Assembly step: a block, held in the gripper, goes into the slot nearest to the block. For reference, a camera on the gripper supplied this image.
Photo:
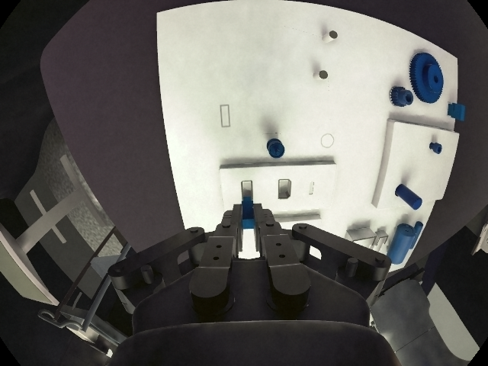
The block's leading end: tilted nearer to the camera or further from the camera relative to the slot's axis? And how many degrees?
2° nearer
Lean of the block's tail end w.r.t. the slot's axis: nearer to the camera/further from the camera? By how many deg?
2° further
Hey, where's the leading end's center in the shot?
(247, 205)
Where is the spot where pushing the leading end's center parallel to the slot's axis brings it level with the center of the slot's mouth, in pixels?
(247, 190)
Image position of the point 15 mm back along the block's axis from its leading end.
(248, 215)
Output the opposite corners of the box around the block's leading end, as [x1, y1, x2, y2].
[243, 196, 252, 213]
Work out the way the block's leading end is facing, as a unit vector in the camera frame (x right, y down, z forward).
[-0.01, -0.45, 0.89]
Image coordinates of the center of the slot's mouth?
(247, 190)
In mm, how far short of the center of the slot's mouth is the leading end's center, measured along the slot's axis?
26.6 mm
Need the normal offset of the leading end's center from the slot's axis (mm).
0.0
